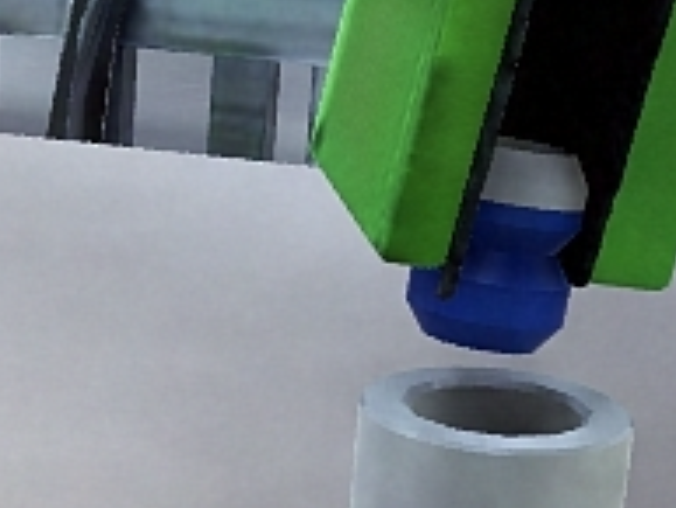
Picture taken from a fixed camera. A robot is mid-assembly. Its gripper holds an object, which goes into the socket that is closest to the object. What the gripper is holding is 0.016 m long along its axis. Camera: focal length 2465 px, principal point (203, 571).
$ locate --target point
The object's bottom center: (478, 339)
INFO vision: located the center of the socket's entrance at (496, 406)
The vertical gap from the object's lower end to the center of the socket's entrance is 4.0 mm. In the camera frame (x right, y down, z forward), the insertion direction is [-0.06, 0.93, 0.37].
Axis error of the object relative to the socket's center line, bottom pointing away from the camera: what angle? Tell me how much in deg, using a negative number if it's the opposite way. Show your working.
If it were straight, the object would be seen about 74° from end-on
It's seen about 80° from end-on
Its back end leans 80 - 74 = 6° farther from the camera, so its bottom points closer to the camera
=> -6
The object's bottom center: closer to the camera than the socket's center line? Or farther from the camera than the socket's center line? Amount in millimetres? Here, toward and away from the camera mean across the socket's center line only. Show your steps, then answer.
Bottom at (478, 339), socket at (496, 406)
Gap along the axis ≈ 4.0 mm
Pushed straight in, it lands at (473, 386)
Its miss has a component of 17.4 px farther from the camera
Scale that way ≈ 3.65 px/mm
Offset = 17.4 / 3.65 = 4.8 mm
=> 4.8 mm farther
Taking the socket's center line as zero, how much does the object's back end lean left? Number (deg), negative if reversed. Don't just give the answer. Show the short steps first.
Bottom at (478, 339)
10 mm back along its center line: (502, 218)
If it were straight, that would be at (491, 219)
The difference has a component of 10.8 px right
At about 12.55 px/mm, that's 10.8 / 12.55 = 0.9 mm
Its back end leans asin(0.9 / 10) = 5° that way, so its bottom points left
=> -5
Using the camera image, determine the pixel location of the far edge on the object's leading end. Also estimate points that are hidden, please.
(479, 327)
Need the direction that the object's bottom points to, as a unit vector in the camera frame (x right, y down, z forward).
[-0.16, 0.95, 0.28]
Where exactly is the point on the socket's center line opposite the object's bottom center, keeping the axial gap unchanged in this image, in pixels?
(501, 358)
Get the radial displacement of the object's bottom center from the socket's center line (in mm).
5.2
